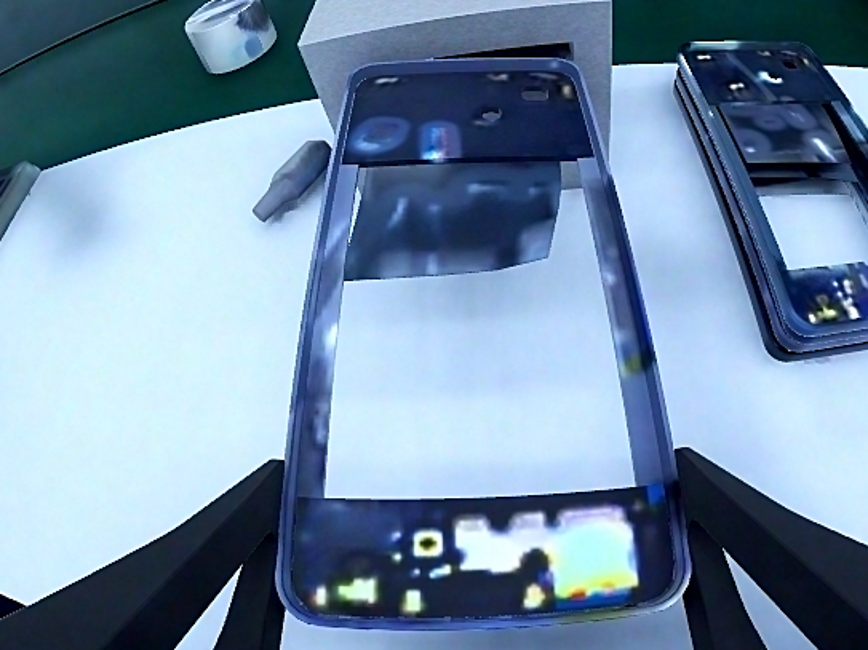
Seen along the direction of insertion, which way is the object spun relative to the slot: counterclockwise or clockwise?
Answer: It's spun clockwise.
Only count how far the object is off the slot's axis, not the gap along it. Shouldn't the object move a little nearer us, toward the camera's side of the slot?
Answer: No
